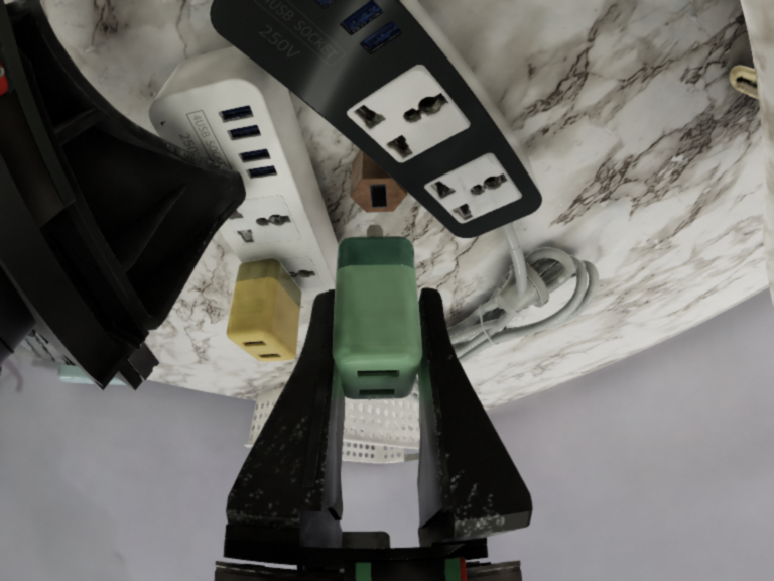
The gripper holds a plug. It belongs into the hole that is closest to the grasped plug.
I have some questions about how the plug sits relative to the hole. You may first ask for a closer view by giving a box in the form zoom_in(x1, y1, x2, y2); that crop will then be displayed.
zoom_in(280, 130, 530, 380)
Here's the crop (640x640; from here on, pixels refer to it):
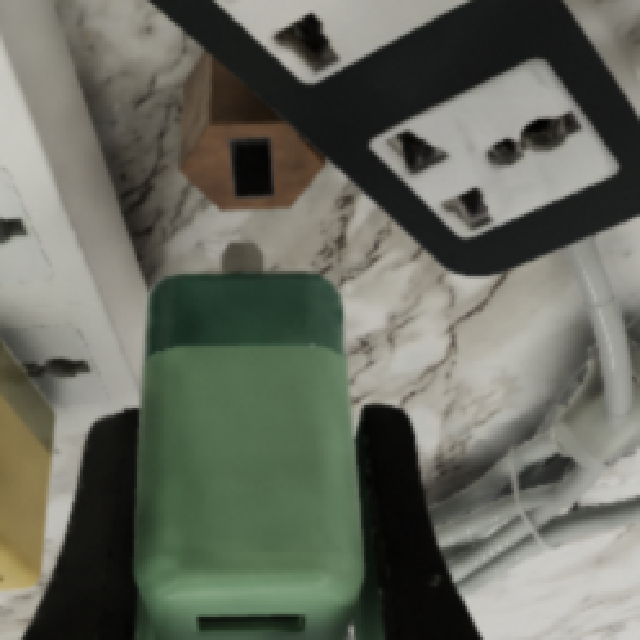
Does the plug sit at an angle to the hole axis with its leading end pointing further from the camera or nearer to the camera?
further
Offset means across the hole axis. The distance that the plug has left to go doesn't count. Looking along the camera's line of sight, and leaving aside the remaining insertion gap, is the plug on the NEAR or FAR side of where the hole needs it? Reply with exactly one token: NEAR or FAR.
NEAR
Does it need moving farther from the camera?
Yes.
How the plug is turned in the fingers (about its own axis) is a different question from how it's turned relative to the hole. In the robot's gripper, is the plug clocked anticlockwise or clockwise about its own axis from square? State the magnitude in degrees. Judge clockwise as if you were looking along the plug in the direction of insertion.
clockwise, 1.3 degrees
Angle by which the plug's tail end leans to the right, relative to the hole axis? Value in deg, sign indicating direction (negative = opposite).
+0.9
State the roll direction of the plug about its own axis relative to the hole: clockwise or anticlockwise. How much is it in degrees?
clockwise, 4.3 degrees
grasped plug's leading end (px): (241, 270)
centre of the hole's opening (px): (252, 168)
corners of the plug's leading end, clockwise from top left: (224, 240), (259, 240), (257, 298), (225, 298)
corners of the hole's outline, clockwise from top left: (229, 141), (269, 139), (272, 194), (235, 196)
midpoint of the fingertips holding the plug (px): (245, 476)
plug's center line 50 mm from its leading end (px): (246, 563)
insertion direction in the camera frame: [-0.01, -0.87, 0.49]
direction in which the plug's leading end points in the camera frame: [-0.03, -0.84, 0.54]
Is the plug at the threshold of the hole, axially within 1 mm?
no
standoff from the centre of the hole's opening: 30 mm
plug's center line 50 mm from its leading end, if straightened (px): (240, 570)
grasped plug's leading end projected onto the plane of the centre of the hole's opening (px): (242, 137)
